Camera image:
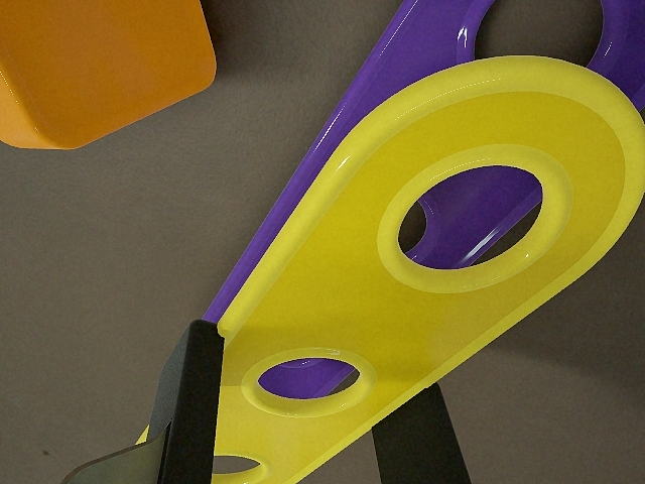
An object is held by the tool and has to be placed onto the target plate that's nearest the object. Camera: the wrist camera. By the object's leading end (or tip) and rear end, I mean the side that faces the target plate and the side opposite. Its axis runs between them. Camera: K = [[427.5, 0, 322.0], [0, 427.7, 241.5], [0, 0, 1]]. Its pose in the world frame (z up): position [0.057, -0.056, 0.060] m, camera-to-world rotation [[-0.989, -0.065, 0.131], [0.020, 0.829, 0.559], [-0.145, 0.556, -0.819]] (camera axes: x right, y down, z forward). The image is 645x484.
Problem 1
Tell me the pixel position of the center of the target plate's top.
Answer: [327, 289]
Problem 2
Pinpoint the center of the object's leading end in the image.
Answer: [309, 371]
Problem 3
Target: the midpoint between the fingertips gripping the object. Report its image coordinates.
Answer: [308, 360]
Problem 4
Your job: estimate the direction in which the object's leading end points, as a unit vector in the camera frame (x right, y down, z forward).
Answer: [-0.08, -0.67, 0.73]
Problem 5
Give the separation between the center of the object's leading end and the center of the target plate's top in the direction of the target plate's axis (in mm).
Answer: 30 mm
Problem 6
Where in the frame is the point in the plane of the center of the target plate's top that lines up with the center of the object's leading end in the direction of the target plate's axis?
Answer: [326, 288]
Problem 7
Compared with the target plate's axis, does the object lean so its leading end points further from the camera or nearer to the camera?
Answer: nearer
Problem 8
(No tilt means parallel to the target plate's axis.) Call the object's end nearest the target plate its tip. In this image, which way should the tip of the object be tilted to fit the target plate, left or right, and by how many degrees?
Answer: Right, 14 degrees
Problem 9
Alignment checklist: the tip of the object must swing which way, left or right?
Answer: right
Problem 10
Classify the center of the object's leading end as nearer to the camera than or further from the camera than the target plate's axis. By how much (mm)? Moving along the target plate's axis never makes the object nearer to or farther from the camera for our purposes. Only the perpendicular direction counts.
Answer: nearer, 1 mm
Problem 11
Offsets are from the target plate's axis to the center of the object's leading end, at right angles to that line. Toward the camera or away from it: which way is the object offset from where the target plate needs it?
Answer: Toward
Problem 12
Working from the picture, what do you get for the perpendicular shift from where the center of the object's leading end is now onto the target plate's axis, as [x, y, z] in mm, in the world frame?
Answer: [-0.2, 0.6, 0.0]
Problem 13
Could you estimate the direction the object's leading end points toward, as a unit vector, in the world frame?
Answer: [0.21, -0.15, -0.97]
